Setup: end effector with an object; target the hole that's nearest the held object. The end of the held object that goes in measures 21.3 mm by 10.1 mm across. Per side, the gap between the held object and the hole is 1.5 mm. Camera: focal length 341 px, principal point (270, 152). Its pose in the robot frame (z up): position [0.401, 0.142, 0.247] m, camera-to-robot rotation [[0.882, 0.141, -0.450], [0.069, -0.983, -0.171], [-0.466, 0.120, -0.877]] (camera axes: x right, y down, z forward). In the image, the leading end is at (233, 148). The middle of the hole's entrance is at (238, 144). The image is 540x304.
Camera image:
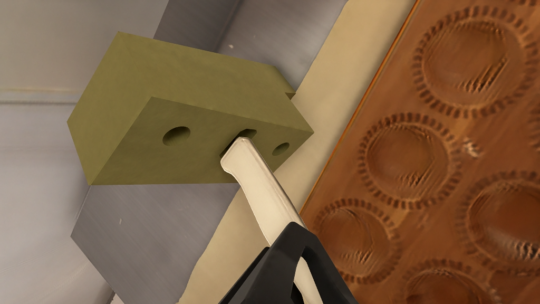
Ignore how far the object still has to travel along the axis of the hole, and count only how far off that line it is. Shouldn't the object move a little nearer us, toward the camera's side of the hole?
No

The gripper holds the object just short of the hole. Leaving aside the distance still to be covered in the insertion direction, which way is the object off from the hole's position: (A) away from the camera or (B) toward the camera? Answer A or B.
B

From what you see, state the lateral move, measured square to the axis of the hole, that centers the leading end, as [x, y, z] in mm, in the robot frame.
[1.8, 0.8, -3.3]

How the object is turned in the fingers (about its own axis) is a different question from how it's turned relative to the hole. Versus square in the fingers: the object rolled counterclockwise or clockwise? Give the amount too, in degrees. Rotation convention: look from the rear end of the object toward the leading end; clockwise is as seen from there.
counterclockwise, 1°

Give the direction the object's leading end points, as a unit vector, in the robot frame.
[-0.75, 0.58, -0.32]

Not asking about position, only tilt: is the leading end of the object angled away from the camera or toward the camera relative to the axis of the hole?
away

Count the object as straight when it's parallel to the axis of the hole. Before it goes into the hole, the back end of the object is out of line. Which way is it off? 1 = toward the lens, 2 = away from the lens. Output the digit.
1

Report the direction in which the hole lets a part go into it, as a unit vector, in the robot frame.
[-0.74, 0.64, -0.23]

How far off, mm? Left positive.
3 mm

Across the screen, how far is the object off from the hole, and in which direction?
3 mm to the left
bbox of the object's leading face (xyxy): [219, 135, 247, 160]
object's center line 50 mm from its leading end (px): (278, 224)
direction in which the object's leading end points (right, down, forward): [-0.47, -0.71, 0.52]
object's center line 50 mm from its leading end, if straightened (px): (281, 227)
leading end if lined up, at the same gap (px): (239, 146)
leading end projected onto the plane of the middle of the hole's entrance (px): (232, 145)
